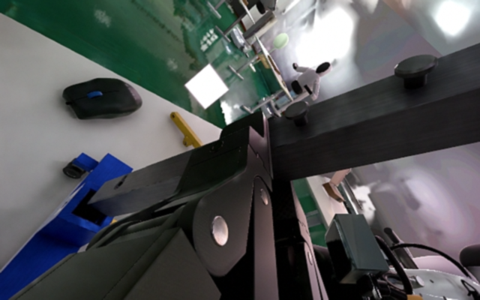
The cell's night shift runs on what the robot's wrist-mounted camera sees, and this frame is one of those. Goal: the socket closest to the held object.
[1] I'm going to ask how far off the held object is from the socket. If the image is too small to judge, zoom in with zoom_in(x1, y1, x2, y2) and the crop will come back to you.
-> zoom_in(40, 120, 170, 250)
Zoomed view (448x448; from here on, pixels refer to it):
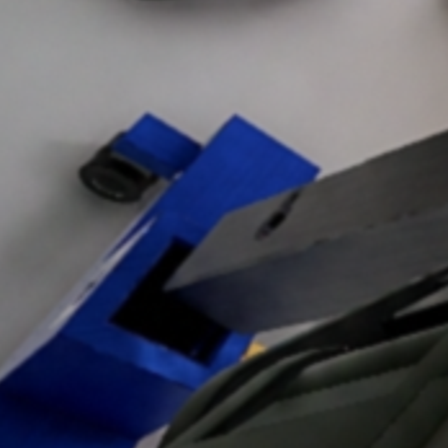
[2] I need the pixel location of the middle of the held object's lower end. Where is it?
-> (234, 274)
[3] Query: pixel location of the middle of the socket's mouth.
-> (190, 300)
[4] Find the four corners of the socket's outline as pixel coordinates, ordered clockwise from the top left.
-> (174, 237), (261, 282), (207, 365), (105, 321)
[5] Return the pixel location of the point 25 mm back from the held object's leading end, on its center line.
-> (299, 255)
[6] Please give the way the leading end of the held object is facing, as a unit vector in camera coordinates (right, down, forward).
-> [-0.85, 0.27, 0.44]
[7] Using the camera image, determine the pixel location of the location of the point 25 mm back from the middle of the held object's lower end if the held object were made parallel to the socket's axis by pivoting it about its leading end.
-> (292, 233)
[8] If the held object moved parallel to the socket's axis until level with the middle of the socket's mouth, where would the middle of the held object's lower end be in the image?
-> (210, 290)
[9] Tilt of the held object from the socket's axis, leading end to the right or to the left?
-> Left
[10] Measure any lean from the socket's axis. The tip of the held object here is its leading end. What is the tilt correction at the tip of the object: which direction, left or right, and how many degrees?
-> Right, 8°
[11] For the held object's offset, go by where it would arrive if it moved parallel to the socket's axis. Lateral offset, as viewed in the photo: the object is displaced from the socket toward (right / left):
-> Right
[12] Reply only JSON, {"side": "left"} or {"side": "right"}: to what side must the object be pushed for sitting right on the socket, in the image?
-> {"side": "left"}
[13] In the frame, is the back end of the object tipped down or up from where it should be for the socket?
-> down
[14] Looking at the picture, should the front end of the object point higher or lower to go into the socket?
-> lower
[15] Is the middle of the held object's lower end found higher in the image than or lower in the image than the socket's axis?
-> Higher
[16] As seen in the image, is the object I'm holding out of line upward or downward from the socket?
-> upward
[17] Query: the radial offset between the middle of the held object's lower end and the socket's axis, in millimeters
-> 4.4
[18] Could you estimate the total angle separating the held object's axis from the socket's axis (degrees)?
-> 11
